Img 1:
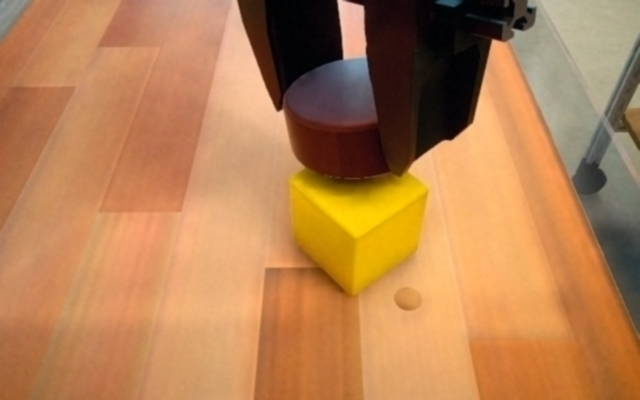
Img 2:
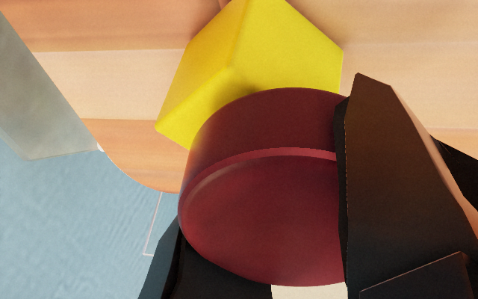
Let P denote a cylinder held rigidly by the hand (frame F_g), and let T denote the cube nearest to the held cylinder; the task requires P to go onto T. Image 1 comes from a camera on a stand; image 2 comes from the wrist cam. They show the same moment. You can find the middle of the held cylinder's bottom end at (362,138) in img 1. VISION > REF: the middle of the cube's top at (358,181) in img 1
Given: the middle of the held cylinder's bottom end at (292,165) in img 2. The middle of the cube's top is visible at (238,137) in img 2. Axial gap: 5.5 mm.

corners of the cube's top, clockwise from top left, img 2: (150,129), (226,67), (335,146), (247,187)
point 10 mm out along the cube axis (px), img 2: (228,175)
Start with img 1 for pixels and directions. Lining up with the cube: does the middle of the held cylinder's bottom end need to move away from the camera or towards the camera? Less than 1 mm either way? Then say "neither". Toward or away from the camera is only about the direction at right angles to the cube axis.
towards
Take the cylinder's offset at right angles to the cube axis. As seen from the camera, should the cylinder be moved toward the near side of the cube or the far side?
near
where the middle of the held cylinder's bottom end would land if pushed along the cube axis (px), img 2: (296,143)
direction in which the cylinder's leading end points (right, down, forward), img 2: [0.10, -0.71, 0.69]
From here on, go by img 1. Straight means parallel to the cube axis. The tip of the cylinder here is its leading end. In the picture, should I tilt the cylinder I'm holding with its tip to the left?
Yes
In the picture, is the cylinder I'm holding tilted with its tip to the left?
No
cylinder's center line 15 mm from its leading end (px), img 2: (291,226)
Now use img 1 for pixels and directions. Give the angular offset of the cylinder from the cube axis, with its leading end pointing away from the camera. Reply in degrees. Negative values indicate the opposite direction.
-7
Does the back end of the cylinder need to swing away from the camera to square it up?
No
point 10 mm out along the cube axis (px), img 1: (359,155)
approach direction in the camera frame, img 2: [0.21, -0.80, 0.56]
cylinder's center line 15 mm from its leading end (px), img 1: (357,93)
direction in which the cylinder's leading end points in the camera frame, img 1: [0.14, 0.77, 0.62]
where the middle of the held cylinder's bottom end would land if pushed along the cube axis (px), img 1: (361,152)
